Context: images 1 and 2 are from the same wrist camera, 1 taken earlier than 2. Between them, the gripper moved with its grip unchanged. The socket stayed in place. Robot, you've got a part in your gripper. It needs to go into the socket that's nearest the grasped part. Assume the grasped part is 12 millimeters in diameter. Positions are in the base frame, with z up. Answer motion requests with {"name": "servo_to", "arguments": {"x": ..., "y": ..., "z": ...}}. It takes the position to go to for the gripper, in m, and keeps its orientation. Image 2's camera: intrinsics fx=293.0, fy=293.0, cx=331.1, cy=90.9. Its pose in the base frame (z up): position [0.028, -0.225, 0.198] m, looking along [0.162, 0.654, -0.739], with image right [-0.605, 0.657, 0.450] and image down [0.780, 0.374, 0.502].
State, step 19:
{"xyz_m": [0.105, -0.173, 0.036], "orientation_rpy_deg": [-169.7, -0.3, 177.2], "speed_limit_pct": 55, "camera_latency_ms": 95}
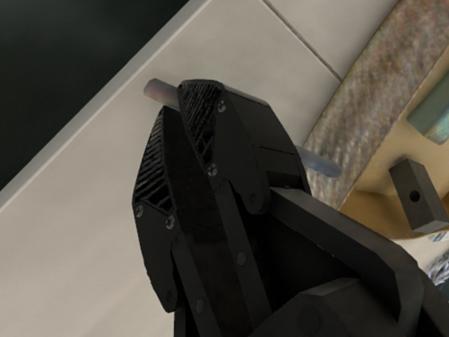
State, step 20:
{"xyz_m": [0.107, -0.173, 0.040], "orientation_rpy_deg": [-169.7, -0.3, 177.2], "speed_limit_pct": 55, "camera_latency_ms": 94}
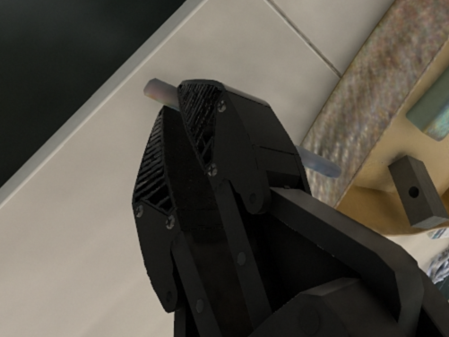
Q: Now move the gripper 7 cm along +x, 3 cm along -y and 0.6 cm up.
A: {"name": "servo_to", "arguments": {"x": 0.177, "y": -0.203, "z": 0.046}}

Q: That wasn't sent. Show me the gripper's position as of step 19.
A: [0.105, -0.173, 0.036]
